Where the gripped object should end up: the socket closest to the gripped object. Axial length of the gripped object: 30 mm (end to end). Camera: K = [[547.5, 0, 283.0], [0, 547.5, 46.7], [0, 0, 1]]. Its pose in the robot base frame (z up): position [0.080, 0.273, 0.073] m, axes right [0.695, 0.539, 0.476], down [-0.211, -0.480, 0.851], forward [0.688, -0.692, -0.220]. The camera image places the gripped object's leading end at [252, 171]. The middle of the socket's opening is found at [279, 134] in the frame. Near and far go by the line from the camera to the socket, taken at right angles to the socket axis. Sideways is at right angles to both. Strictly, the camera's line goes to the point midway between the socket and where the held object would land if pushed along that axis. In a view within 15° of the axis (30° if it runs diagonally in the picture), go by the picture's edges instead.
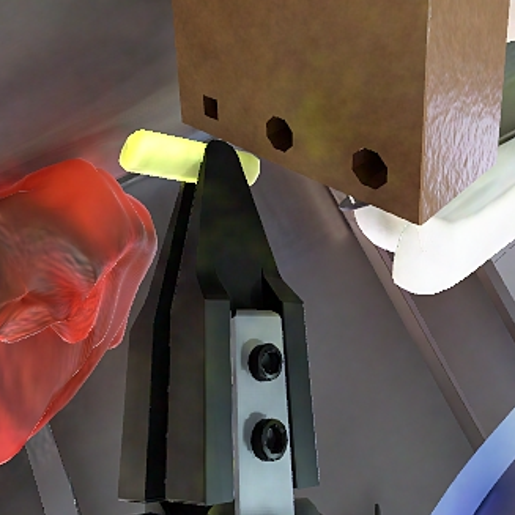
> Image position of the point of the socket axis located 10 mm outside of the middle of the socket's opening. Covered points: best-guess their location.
[249, 147]
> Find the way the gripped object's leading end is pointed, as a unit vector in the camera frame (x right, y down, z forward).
[0.82, 0.28, 0.50]
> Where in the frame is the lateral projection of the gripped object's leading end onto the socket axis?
[244, 149]
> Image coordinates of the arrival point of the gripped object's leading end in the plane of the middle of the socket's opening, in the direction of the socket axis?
[286, 154]
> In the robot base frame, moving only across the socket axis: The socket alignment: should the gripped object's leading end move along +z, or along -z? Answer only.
-z
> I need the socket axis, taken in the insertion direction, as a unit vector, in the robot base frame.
[1.00, 0.00, 0.00]
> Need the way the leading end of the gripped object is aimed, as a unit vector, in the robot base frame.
[0.85, -0.04, 0.52]
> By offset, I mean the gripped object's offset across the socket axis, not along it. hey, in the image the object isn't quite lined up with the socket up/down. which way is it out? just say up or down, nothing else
down
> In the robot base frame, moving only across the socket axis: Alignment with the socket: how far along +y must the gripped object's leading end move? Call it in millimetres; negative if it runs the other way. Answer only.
1.1
